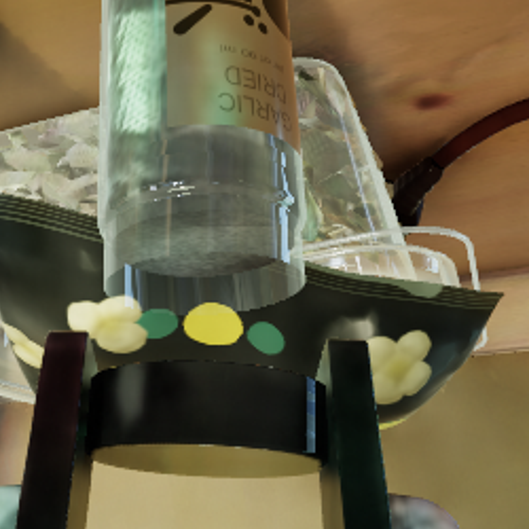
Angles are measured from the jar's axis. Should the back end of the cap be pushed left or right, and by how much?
Right, 5°

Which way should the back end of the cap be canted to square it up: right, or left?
It should be canted right.

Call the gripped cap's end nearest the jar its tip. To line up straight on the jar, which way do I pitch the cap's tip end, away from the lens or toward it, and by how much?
Toward the lens, 2°

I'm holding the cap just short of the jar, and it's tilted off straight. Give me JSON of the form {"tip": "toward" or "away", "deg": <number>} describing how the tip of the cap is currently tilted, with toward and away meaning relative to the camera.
{"tip": "away", "deg": 2}

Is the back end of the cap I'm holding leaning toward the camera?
Yes.
